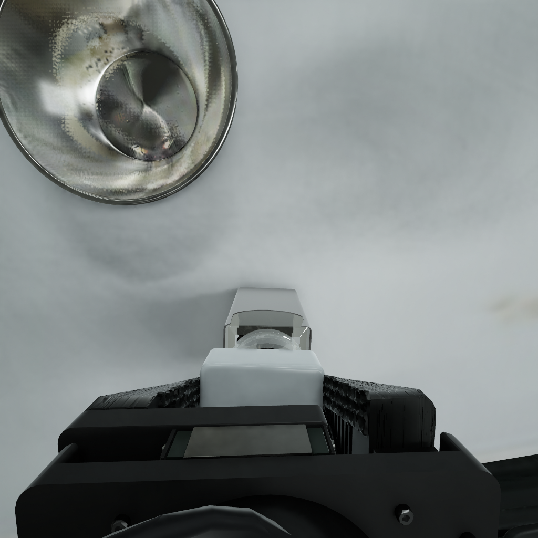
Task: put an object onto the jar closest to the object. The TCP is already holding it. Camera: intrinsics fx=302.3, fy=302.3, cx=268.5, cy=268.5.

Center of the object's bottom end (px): (261, 401)
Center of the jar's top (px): (266, 383)
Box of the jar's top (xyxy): [224, 343, 308, 420]
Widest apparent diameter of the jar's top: 85 px
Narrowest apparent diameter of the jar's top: 76 px
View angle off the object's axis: 26.5°
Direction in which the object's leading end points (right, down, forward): [-0.02, -0.05, 1.00]
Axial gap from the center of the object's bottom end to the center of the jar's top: 17.3 mm
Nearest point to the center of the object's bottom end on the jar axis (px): (266, 400)
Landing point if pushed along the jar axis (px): (261, 384)

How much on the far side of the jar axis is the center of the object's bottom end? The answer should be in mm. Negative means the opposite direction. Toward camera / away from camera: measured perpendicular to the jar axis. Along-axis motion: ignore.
0.7

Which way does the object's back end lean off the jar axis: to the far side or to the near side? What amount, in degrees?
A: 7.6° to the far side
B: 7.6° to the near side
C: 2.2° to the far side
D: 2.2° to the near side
B

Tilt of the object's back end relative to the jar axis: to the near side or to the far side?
Near side

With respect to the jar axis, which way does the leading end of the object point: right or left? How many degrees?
0.4° left
